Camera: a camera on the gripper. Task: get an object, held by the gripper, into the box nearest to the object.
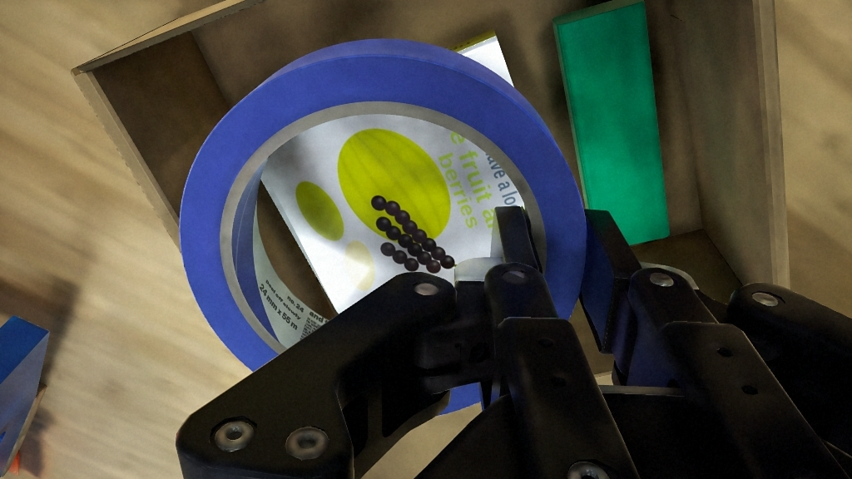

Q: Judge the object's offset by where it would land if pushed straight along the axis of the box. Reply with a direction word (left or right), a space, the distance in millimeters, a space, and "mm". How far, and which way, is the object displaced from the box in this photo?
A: left 22.8 mm
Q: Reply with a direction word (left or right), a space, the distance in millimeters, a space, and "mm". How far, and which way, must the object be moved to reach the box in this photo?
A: right 22.8 mm
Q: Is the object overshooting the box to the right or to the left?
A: left
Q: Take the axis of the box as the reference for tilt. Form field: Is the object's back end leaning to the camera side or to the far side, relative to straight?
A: The back end leans 4° to the camera side.
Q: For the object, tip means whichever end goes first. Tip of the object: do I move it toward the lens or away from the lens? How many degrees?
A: Toward the lens, 4°
